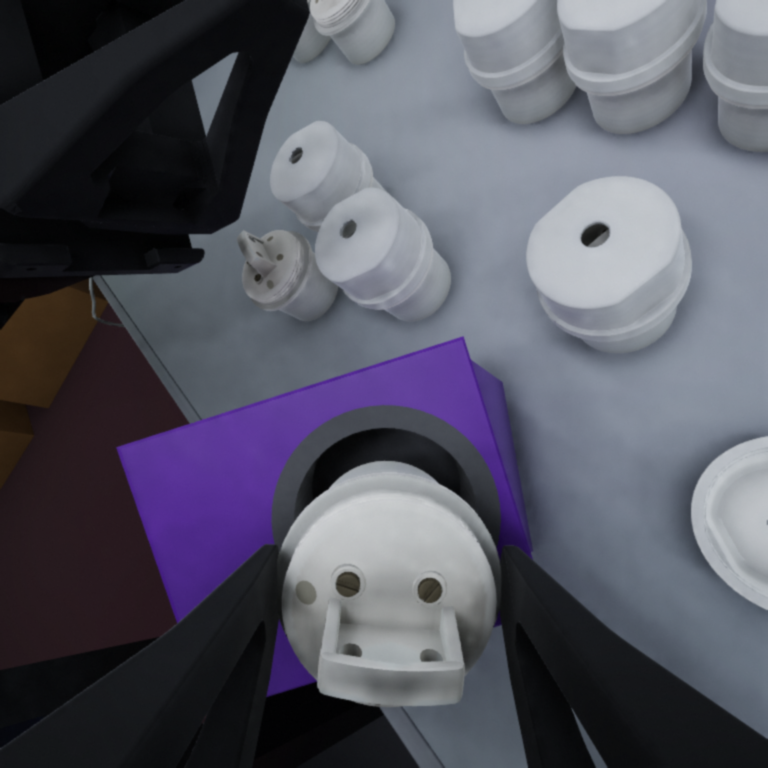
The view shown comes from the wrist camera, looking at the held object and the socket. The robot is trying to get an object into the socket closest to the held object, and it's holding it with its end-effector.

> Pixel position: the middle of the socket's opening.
(385, 519)
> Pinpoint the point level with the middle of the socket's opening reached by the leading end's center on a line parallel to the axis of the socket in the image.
(385, 528)
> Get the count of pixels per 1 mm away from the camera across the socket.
3.5
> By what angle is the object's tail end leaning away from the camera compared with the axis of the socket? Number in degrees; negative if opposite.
1
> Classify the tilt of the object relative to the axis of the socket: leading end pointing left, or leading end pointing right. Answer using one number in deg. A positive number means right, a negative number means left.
-1
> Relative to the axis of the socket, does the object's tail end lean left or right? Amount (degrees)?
Right, 1 degree
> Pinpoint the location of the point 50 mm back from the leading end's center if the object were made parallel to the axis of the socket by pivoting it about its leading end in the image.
(384, 628)
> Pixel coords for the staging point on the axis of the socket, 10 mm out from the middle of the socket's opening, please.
(385, 531)
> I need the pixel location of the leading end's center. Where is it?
(385, 529)
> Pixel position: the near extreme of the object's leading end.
(386, 459)
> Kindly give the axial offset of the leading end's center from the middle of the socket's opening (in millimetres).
1 mm
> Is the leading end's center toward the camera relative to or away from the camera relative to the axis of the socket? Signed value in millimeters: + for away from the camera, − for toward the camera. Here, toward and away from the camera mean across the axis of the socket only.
3
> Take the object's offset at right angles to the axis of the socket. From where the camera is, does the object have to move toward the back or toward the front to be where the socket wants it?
front
